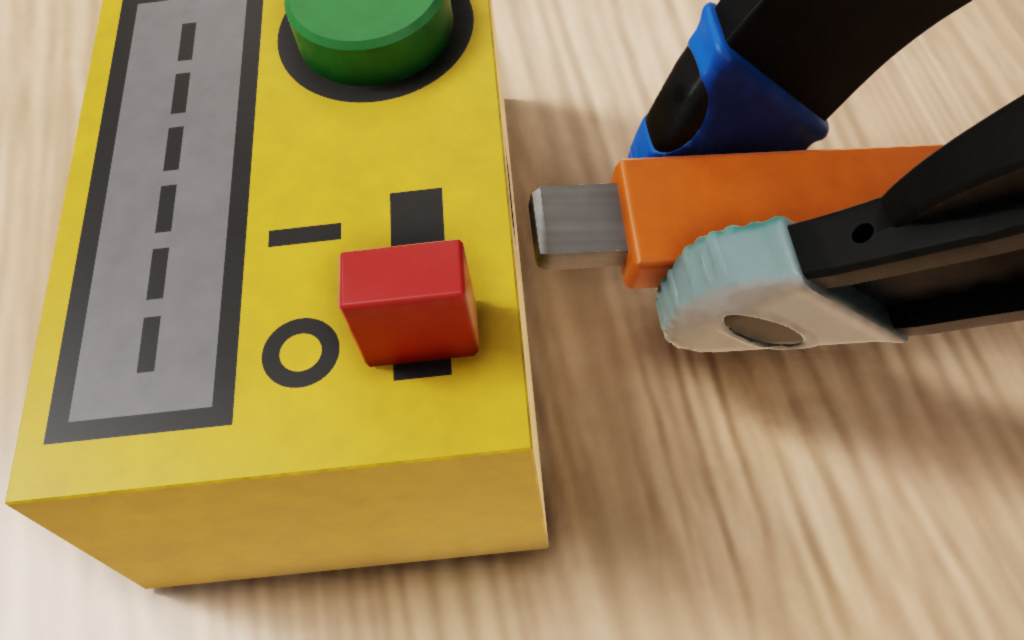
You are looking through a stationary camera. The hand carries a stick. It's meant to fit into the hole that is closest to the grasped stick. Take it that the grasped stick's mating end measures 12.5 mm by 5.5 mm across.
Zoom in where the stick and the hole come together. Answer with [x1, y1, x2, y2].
[460, 90, 800, 430]
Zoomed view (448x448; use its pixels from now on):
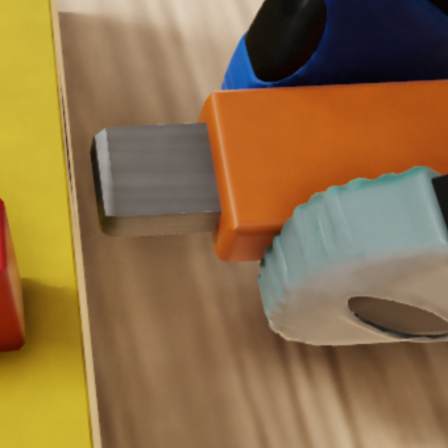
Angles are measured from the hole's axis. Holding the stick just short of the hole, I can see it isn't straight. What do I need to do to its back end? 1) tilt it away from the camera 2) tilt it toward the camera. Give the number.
2
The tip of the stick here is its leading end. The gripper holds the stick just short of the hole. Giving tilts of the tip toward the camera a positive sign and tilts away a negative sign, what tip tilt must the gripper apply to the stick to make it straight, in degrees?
-8.3°
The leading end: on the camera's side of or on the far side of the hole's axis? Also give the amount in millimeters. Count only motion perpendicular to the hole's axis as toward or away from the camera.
Hard to tell from this view: probably between 28.0 mm to the camera's side and 0.0 mm. A closer look or another angle would help.
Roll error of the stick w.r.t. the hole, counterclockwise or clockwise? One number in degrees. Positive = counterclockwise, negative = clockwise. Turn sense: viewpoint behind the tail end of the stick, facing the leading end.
+8.4
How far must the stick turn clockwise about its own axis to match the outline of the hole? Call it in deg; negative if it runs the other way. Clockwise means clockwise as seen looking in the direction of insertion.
+8.4
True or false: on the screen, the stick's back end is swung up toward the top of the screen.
False
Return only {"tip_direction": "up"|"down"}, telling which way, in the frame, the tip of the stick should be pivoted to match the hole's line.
{"tip_direction": "down"}
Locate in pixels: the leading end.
(96, 183)
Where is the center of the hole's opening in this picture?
(66, 137)
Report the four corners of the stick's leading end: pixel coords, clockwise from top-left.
(92, 126), (105, 219), (99, 239), (88, 148)
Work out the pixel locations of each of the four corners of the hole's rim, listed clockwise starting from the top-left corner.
(59, 73), (64, 111), (73, 201), (68, 165)
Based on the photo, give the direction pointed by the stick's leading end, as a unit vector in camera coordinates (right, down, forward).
[-0.99, 0.07, -0.12]
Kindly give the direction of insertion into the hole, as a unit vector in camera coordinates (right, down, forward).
[-0.99, 0.11, 0.03]
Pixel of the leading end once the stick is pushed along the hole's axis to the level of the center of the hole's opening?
(70, 186)
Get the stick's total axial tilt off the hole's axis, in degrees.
9.0 degrees
